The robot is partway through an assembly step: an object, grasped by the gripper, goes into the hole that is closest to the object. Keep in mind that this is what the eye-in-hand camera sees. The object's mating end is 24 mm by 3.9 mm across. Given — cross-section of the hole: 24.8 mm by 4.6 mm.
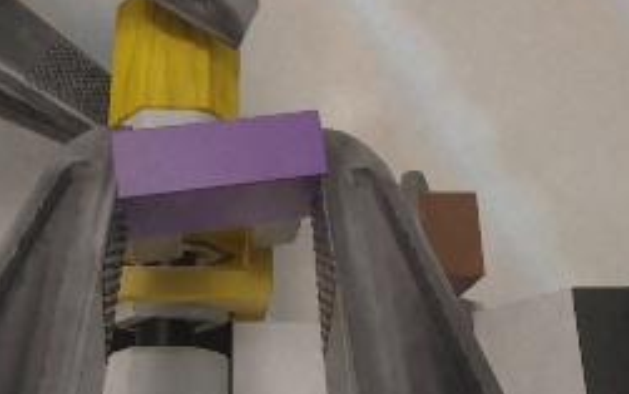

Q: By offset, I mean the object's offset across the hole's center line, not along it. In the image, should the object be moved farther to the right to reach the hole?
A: No
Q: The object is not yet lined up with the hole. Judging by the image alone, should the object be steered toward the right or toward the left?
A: Toward the left
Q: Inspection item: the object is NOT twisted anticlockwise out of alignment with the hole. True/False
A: False
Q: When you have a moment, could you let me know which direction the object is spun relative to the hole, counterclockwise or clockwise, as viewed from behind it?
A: Counterclockwise
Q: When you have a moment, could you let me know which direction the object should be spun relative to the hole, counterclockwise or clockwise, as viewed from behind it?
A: Clockwise
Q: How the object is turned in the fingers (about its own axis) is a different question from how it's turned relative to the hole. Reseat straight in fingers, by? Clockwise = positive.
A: +9°
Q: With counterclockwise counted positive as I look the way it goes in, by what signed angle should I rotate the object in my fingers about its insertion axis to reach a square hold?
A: -9°
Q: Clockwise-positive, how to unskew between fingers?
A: +9°
